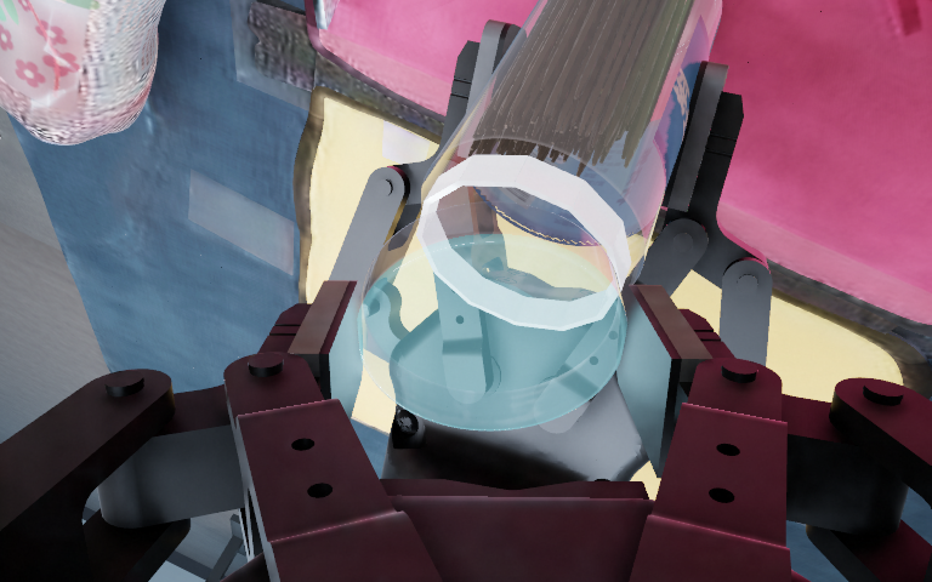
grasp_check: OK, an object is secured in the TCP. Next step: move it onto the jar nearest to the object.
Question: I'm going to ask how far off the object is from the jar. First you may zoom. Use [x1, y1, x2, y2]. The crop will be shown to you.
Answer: [270, 0, 740, 470]
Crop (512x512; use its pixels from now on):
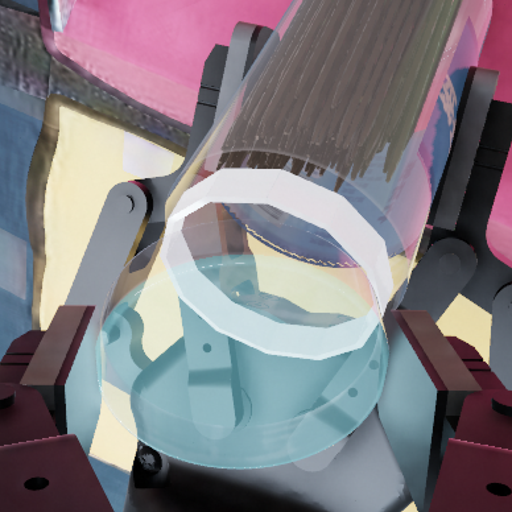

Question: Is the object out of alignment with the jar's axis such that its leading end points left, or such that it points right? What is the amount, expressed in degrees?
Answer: Left, 18 degrees

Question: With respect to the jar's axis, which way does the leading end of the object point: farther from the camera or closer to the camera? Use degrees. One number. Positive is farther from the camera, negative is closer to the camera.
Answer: 17

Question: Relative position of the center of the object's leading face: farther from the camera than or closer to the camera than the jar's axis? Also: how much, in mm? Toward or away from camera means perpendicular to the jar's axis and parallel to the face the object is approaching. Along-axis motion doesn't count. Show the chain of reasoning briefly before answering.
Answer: Leading end at (240, 334), jar at (266, 285)
Gap along the axis ≈ 14.0 mm
Pushed straight on, it lands at (264, 283)
Its miss has a component of 0.8 px closer to the camera
Scale that way ≈ 3.02 px/mm
Offset = 0.8 / 3.02 = 0.3 mm
Answer: Closer, 0.3 mm

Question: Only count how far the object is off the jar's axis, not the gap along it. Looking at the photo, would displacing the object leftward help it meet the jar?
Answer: No

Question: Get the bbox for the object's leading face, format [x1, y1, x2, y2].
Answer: [100, 217, 380, 427]

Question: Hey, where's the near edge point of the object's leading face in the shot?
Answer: (278, 220)

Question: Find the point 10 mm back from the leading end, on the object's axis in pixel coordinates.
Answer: (241, 369)

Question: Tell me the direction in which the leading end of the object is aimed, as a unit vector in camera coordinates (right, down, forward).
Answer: [0.01, -0.65, 0.76]

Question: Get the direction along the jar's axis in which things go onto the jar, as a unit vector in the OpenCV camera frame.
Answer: [0.37, -0.73, 0.57]

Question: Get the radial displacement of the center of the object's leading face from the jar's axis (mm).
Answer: 0.7 mm
